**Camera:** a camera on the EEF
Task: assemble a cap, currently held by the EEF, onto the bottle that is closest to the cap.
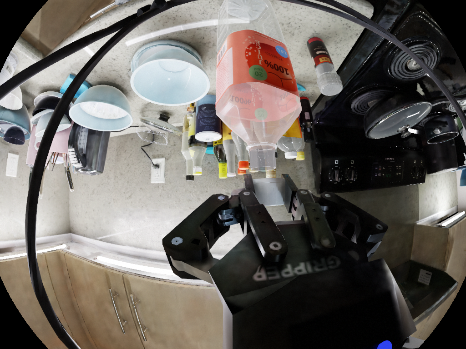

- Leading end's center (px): (267, 179)
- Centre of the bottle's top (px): (263, 168)
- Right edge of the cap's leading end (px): (285, 178)
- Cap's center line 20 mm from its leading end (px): (268, 201)
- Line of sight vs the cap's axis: 84.4 deg
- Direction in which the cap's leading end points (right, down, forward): [-0.02, -0.99, 0.13]
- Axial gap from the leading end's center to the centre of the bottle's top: 12.5 mm
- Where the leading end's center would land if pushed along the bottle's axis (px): (266, 166)
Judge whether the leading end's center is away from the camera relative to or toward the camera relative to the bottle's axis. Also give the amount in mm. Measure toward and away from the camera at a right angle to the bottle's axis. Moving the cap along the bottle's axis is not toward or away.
Can't tell exactly from this view: probably between 36.0 mm toward and 9.0 mm toward. I'd look again from closer, or from another side.
